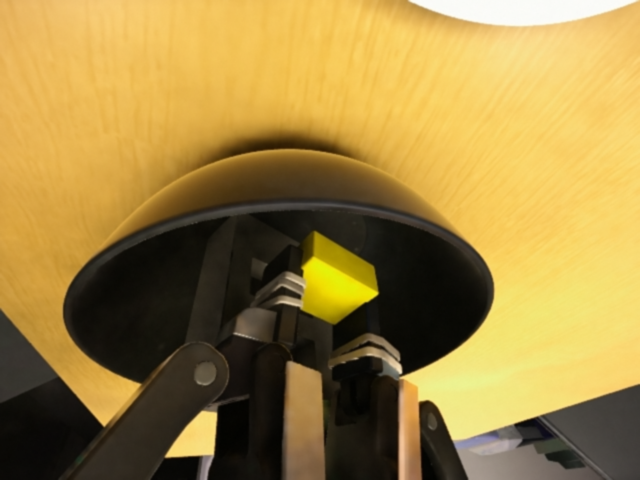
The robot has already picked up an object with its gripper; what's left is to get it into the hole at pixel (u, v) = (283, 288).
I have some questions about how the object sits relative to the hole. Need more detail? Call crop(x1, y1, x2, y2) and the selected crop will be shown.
crop(220, 190, 420, 390)
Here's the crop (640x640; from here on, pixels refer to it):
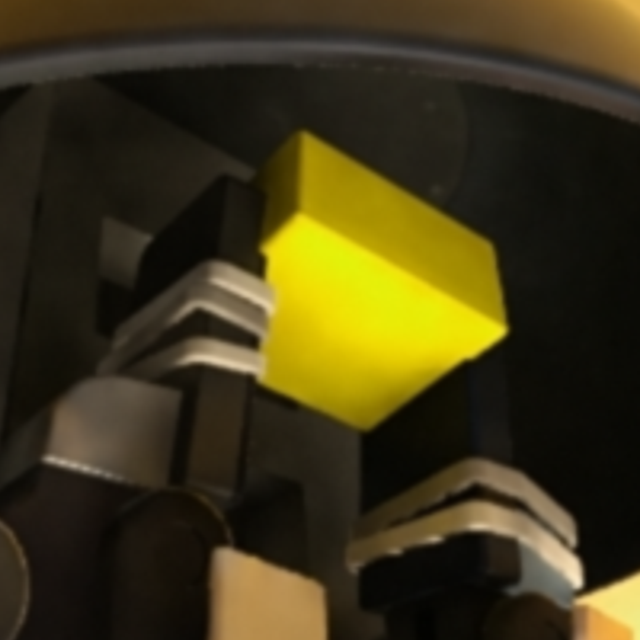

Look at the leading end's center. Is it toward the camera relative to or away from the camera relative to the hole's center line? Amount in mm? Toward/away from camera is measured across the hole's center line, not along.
Toward, 8.2 mm

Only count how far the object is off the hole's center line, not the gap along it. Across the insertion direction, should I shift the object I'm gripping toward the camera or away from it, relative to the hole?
I should shift it away from the camera.

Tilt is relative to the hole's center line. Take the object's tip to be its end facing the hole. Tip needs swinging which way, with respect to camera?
Toward the camera.

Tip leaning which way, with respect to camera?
Away from the camera.

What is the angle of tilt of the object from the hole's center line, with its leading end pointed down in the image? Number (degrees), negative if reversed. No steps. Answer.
6

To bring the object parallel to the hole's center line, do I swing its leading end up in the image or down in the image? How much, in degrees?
Up, 6°

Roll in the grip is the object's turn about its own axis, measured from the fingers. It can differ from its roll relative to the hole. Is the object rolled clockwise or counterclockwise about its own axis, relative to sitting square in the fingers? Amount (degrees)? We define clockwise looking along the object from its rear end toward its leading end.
Clockwise, 5°

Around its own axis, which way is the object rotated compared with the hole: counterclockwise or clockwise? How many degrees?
Clockwise, 8°

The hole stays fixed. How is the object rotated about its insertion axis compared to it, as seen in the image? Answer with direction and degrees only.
clockwise 8 degrees

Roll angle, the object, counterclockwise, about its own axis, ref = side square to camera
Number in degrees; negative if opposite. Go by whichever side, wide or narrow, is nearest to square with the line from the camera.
36

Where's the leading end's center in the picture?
(274,343)

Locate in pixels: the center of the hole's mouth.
(203,316)

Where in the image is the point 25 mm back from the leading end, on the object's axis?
(394,243)

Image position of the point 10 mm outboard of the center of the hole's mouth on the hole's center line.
(247,285)

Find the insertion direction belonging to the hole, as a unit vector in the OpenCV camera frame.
[-0.70, 0.52, 0.49]

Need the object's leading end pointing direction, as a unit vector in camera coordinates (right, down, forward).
[-0.61, 0.59, 0.53]

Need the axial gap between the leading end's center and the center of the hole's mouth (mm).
14.7 mm

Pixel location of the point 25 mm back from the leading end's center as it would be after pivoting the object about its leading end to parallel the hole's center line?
(411,256)

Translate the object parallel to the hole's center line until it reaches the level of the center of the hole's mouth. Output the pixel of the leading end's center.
(204,387)
